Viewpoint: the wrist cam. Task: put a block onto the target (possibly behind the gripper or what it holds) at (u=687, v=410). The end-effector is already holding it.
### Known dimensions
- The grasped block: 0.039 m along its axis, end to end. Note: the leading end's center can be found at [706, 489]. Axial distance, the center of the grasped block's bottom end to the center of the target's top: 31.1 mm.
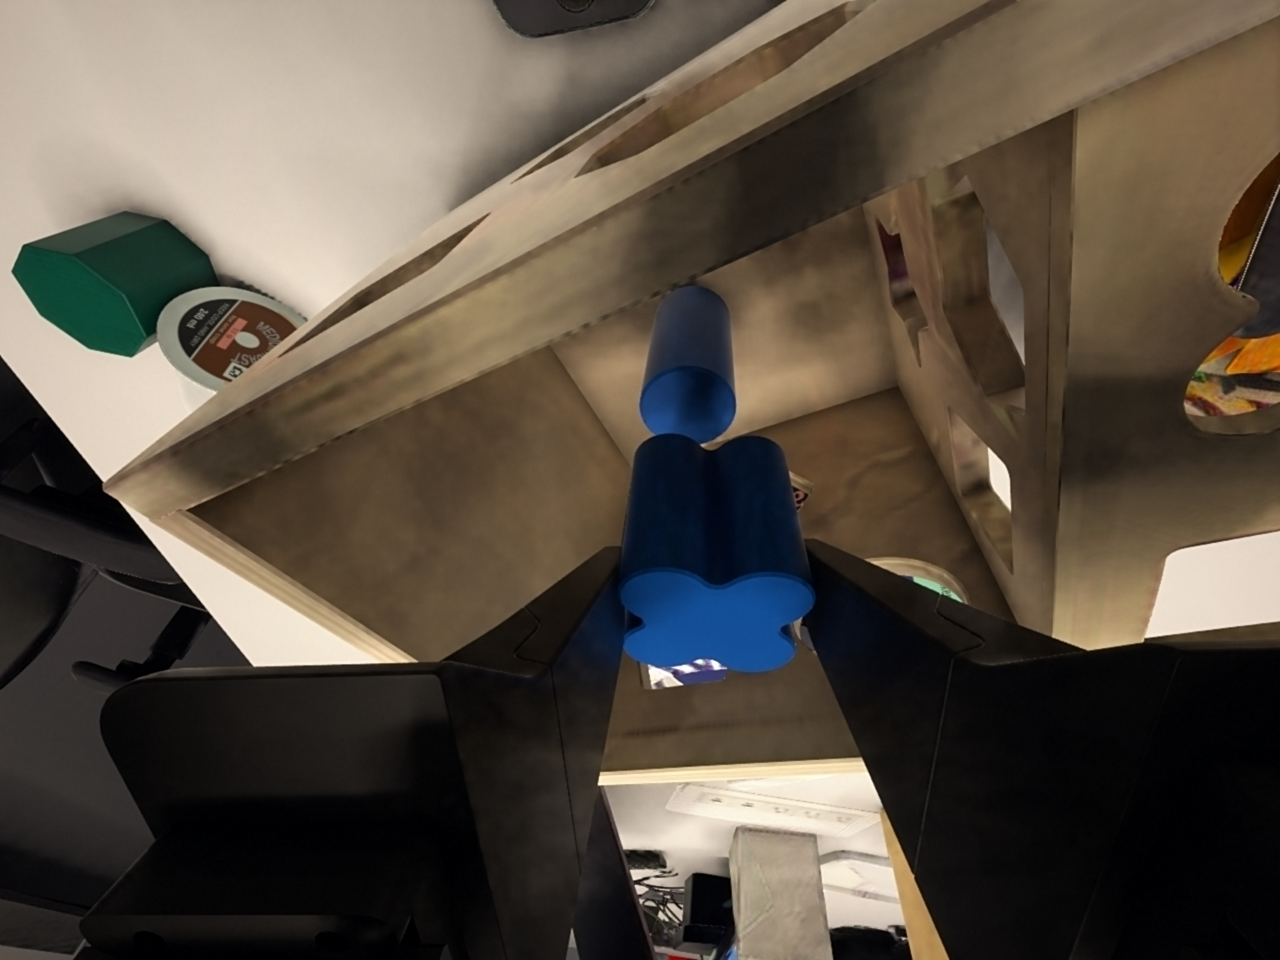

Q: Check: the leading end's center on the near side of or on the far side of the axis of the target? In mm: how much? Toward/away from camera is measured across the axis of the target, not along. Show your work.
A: Leading end at [706, 489], target at [687, 410]
Gap along the axis ≈ 31.1 mm
Pushed straight on, it lands at [706, 417]
Its miss has a component of 6.9 px to the far side
Scale that way ≈ 2.74 px/mm
Offset = 6.9 / 2.74 = 2.5 mm
Final answer: 2.5 mm to the far side
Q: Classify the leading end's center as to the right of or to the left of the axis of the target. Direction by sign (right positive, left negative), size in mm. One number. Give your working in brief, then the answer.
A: Leading end at [706, 489], target at [687, 410]
Gap along the axis ≈ 31.1 mm
Pushed straight on, it lands at [706, 417]
Its miss has a component of 19.3 px right
Scale that way ≈ 3.36 px/mm
Offset = 19.3 / 3.36 = 5.7 mm
Final answer: 5.7
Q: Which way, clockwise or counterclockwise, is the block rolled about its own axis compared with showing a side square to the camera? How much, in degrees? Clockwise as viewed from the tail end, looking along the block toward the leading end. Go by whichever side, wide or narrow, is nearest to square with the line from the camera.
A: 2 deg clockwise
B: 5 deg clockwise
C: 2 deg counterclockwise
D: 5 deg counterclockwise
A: B
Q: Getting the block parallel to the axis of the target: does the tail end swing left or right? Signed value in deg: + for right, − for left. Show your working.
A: Leading end at [706, 489]
30 mm back along its center line: [709, 587]
If it were straight, that would be at [705, 587]
The difference has a component of 4.1 px right
At about 4.75 px/mm, that's 4.1 / 4.75 = 0.9 mm
Its tail end leans asin(0.9 / 30) = 2° that way, so its leading end points left
Final answer: -2
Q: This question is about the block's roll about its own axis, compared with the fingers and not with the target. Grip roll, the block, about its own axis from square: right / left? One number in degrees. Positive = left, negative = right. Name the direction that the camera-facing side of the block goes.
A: -3
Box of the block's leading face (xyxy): [632, 430, 792, 538]
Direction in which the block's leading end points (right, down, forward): [0.07, -0.68, 0.73]
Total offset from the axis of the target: 6.3 mm
